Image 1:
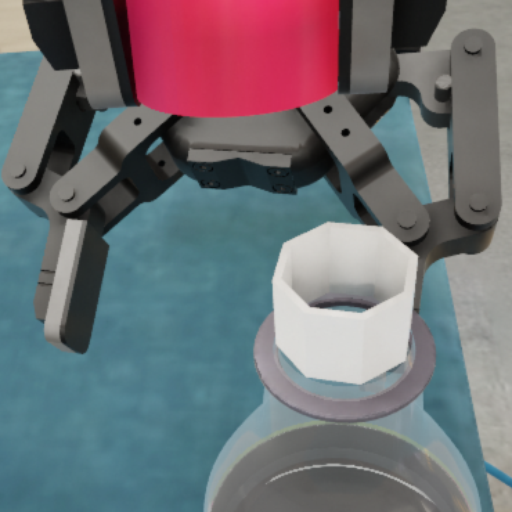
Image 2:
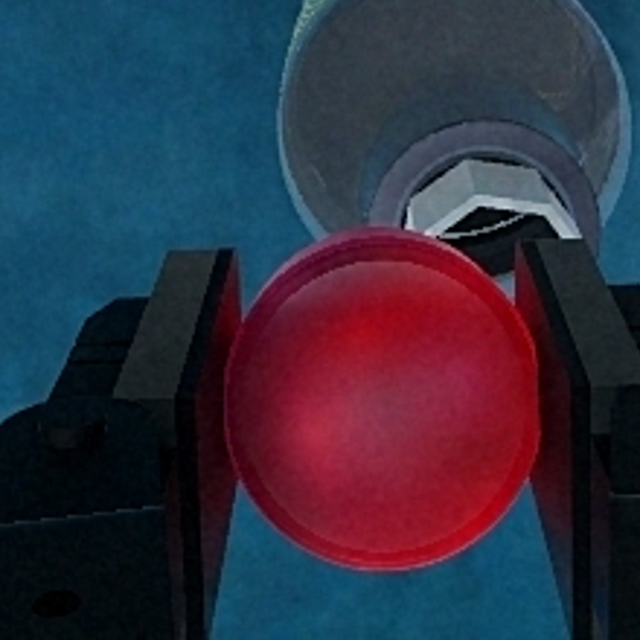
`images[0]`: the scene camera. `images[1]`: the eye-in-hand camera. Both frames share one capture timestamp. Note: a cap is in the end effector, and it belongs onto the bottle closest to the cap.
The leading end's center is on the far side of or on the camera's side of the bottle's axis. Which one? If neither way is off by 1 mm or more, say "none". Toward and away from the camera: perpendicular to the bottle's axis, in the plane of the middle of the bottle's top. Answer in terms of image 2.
camera's side
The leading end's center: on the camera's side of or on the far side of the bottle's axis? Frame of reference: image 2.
camera's side
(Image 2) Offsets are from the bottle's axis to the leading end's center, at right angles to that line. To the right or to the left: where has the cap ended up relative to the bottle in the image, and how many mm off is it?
To the left, 15.1 mm
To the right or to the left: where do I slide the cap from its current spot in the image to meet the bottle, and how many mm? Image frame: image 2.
To the right, 15.1 mm
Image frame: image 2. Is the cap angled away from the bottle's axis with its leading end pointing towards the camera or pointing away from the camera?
away
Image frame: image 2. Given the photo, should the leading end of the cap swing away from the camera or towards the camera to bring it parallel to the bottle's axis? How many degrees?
towards, 15 degrees
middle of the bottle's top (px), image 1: (345, 268)
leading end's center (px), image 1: (238, 84)
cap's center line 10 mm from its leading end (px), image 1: (234, 13)
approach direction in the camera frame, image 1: [0.12, 0.68, 0.72]
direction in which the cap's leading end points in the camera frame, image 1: [0.09, 0.85, 0.51]
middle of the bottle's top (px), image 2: (499, 286)
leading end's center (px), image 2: (379, 372)
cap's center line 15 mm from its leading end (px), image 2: (382, 397)
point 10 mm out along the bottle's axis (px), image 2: (507, 316)
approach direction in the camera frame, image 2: [-0.02, -0.14, 0.99]
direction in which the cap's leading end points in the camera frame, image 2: [-0.02, 0.13, 0.99]
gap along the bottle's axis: 33.2 mm
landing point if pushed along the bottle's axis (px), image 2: (372, 262)
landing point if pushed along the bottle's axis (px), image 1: (251, 255)
